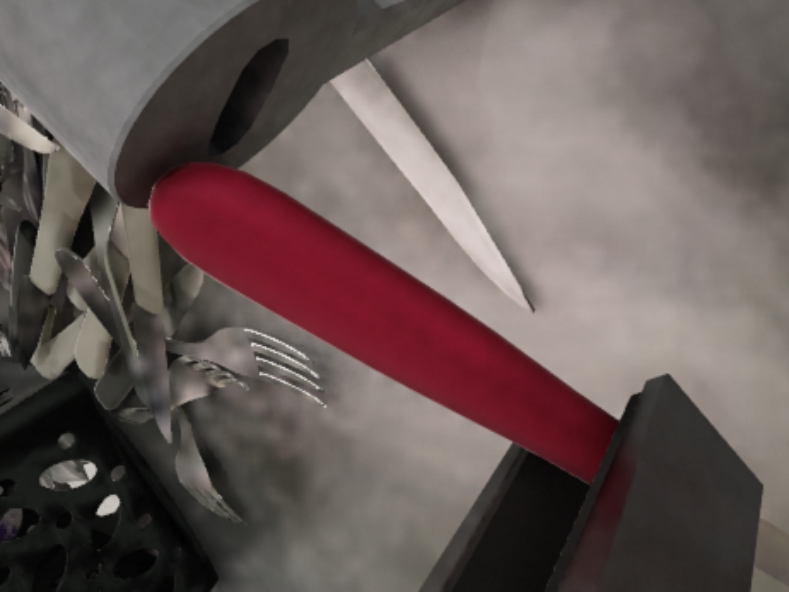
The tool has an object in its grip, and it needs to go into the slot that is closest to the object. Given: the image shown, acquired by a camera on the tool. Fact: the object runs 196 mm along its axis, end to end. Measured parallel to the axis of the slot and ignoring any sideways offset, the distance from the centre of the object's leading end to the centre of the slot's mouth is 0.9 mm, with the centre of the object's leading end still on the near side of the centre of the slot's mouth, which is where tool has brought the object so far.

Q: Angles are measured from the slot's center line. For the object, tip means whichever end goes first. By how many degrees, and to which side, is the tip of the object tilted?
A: 14° to the left
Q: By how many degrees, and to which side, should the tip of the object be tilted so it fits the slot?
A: 14° to the right
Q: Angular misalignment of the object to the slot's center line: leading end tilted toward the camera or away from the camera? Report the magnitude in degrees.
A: 17 deg toward
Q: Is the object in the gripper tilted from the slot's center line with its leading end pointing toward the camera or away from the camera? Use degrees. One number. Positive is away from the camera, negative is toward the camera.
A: -17
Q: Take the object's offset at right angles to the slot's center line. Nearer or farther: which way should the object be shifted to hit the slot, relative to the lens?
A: Farther
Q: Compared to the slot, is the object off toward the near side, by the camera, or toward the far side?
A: Toward the near side, 2.2 mm.
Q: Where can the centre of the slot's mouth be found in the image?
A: [246, 101]
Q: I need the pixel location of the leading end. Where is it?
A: [155, 183]
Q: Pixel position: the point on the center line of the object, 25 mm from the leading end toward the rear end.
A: [325, 286]
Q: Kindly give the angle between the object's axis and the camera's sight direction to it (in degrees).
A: 86
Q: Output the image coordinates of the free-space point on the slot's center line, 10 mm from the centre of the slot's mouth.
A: [300, 156]
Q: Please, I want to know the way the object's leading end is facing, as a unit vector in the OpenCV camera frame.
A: [-0.79, -0.52, -0.32]
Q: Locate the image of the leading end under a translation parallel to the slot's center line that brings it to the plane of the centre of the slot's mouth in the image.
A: [150, 177]
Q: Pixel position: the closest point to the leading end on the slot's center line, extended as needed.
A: [251, 106]
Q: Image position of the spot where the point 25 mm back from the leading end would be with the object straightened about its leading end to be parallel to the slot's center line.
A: [296, 327]
